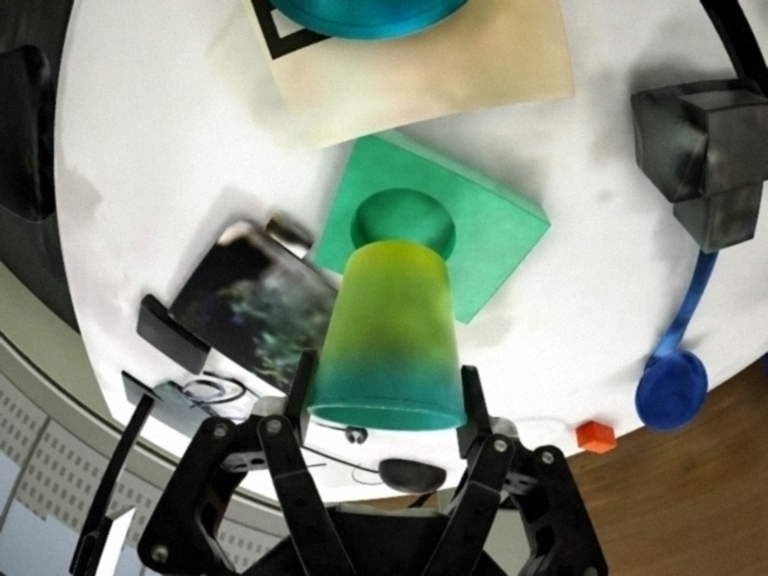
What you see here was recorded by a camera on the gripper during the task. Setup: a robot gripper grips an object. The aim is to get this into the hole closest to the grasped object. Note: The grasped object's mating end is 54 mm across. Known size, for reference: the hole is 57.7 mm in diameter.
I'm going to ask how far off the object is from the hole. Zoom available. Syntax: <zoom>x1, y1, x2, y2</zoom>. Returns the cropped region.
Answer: <zoom>170, 150, 540, 520</zoom>
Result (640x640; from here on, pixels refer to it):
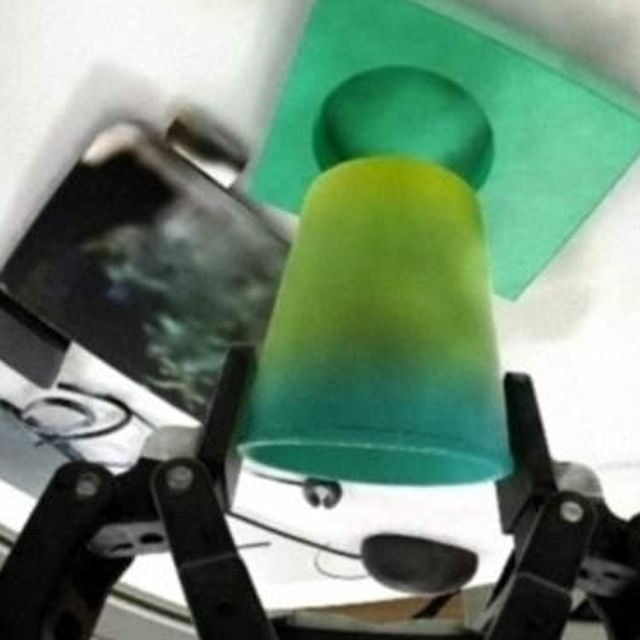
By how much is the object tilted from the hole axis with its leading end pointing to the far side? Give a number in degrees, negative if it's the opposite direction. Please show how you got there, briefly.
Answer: Leading end at [393, 207]
50 mm back along its center line: [380, 372]
If it were straight, that would be at [368, 343]
The difference has a component of 32.9 px to the far side
At about 2.38 px/mm, that's 32.9 / 2.38 = 13.8 mm
Its tail end leans asin(13.8 / 50) = 16° that way, so its leading end points to the near side
Answer: -16
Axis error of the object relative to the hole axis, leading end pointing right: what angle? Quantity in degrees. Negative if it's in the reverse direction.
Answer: -5
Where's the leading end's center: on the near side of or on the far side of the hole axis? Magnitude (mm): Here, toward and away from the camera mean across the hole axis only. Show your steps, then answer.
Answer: Leading end at [393, 207], hole at [402, 149]
Gap along the axis ≈ 20.3 mm
Pushed straight in, it lands at [400, 168]
Its miss has a component of 19.1 px to the far side
Scale that way ≈ 2.6 px/mm
Offset = 19.1 / 2.6 = 7.3 mm
Answer: far side, 7.3 mm
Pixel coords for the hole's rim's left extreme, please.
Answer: [311, 133]
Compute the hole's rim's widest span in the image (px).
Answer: 184 px
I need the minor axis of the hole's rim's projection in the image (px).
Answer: 152 px
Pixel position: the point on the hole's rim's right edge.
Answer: [492, 166]
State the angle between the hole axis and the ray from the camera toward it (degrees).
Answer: 34 deg
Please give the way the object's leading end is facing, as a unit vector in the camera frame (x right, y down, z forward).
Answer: [0.08, -0.85, 0.51]
